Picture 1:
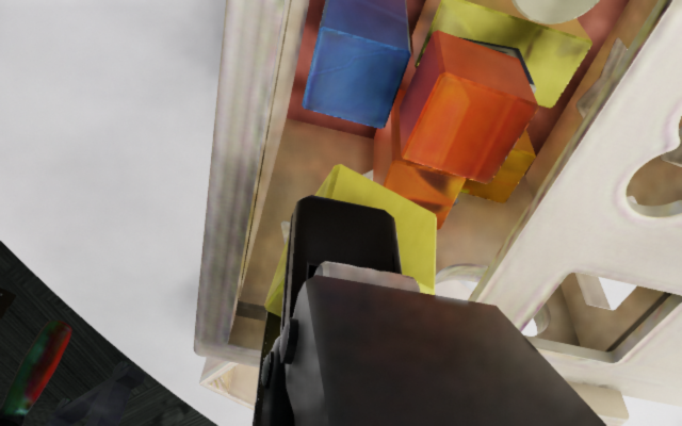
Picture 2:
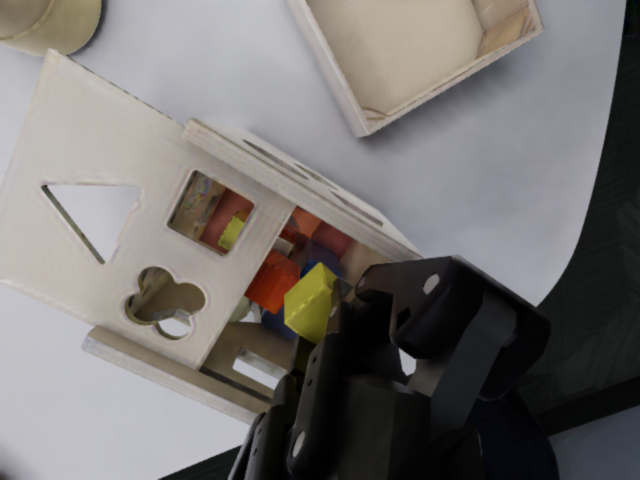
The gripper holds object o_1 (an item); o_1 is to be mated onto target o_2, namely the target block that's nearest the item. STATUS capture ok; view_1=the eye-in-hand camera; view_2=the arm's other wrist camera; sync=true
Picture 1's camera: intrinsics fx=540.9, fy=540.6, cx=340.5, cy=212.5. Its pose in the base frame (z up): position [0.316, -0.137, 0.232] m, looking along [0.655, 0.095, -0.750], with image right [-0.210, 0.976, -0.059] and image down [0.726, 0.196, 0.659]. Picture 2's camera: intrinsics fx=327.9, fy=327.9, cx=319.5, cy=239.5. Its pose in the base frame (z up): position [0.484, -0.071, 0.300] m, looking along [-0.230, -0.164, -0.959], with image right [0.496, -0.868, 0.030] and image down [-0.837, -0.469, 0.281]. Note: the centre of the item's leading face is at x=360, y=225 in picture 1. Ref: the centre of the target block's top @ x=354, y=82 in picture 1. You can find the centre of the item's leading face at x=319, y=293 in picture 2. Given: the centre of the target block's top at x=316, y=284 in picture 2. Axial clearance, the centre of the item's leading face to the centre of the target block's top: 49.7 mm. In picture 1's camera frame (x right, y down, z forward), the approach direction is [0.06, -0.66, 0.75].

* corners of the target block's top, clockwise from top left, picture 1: x=319, y=26, x=413, y=52, x=384, y=131, x=299, y=109
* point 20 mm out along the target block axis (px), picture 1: x=351, y=115
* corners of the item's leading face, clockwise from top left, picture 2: x=282, y=295, x=320, y=260, x=355, y=292, x=318, y=324
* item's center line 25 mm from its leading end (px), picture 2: x=324, y=317
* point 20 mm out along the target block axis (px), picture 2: x=316, y=296
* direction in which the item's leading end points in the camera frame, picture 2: [-0.11, -0.34, 0.93]
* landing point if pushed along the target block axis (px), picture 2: x=317, y=264
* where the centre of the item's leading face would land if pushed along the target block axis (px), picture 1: x=364, y=125

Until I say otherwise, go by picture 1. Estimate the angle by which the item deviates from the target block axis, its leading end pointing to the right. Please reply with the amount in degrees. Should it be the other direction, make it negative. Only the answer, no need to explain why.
5

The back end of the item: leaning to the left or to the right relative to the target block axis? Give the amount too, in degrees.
left, 5°

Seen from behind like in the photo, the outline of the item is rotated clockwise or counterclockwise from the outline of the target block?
clockwise

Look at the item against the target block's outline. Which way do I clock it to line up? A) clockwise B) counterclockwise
B

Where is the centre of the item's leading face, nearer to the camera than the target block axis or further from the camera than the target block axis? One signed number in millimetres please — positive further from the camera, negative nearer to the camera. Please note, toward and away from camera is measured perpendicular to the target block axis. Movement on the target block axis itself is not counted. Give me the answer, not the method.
16

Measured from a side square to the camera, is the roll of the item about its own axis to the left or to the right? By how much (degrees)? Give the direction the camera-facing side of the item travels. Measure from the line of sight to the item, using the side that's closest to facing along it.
right, 21°

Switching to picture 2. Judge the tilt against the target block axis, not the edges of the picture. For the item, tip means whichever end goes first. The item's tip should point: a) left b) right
b

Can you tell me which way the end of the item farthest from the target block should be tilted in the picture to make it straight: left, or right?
Left
